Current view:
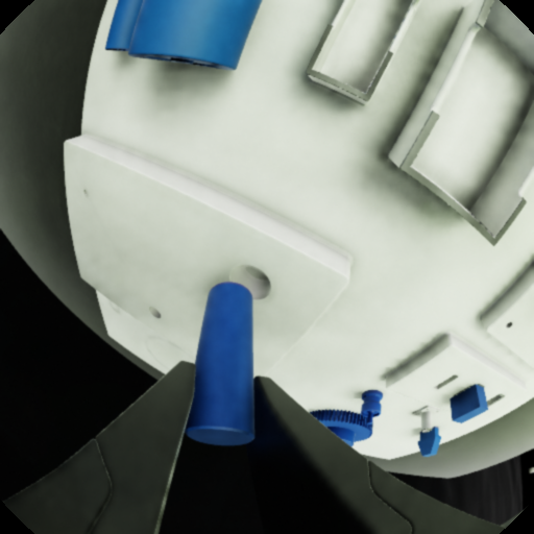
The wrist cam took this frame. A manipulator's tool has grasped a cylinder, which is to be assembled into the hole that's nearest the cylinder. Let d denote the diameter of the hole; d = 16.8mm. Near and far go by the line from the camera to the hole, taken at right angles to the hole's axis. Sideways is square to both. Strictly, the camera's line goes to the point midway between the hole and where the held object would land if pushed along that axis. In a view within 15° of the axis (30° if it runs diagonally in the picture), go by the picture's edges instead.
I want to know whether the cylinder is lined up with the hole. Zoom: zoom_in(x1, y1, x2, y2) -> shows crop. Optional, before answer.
zoom_in(80, 200, 360, 480)
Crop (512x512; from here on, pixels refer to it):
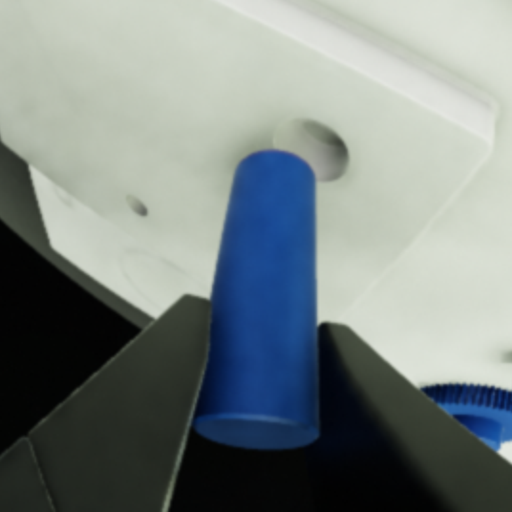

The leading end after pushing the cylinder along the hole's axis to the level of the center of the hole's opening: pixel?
(296, 146)

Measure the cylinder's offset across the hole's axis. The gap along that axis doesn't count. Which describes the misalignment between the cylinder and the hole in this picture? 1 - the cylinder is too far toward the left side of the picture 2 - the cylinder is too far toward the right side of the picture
1

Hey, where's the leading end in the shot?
(274, 180)

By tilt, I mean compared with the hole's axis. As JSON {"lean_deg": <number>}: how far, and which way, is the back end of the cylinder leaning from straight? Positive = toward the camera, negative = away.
{"lean_deg": 9.8}

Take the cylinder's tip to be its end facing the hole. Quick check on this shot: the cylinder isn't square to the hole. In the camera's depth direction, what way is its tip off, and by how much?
Away from the camera, 9.8°

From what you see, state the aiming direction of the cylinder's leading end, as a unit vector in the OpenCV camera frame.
[-0.05, -0.57, 0.82]

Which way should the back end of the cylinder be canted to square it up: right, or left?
It should be canted left.

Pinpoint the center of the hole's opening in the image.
(310, 152)

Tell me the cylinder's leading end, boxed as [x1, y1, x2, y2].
[234, 147, 316, 209]

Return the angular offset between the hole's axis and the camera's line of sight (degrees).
44.1°

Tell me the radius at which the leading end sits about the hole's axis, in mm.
3.3 mm
